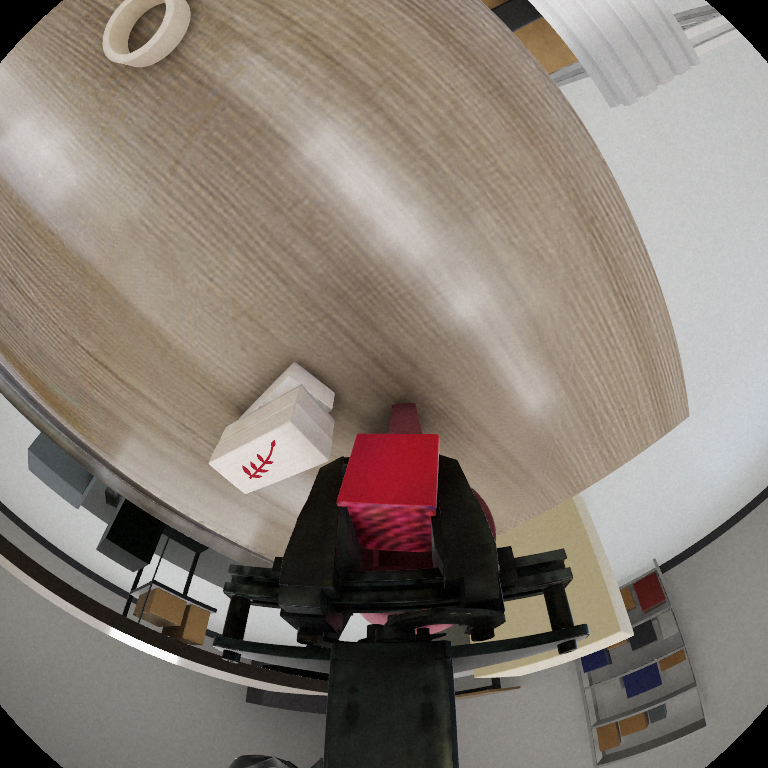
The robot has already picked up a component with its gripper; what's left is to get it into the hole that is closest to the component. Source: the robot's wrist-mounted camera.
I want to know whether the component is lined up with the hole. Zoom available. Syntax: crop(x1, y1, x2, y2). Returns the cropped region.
crop(320, 430, 480, 590)
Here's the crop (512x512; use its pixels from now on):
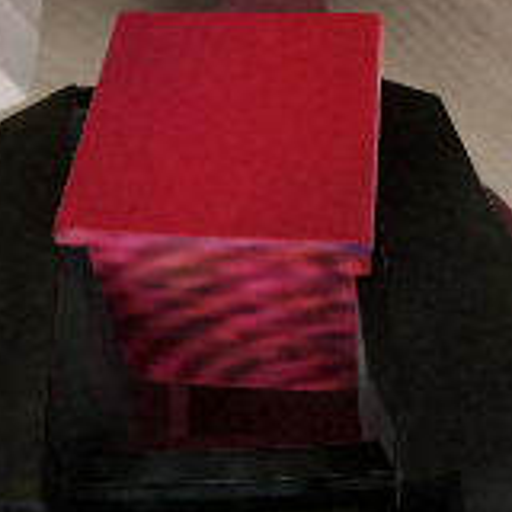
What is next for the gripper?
Turn the component 8° anticlockwise, as seen from its back end. Shift the component 3 mm to the right and 1 mm further from the camera. Then slide it straight in.
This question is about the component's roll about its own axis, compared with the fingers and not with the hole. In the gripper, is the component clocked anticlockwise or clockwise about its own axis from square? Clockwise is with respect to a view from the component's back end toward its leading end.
Clockwise
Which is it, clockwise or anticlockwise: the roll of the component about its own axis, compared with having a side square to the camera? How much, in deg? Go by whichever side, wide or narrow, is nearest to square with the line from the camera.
14° clockwise
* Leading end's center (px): x=253, y=277
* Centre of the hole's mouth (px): x=289, y=324
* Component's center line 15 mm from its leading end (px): x=241, y=198
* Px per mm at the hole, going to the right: 8.1
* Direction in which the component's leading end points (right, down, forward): [0.11, 0.83, 0.55]
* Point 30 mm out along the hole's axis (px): x=274, y=180
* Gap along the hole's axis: 13 mm
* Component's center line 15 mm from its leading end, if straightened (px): x=242, y=201
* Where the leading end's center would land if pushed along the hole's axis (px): x=261, y=332
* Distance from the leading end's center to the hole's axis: 4 mm
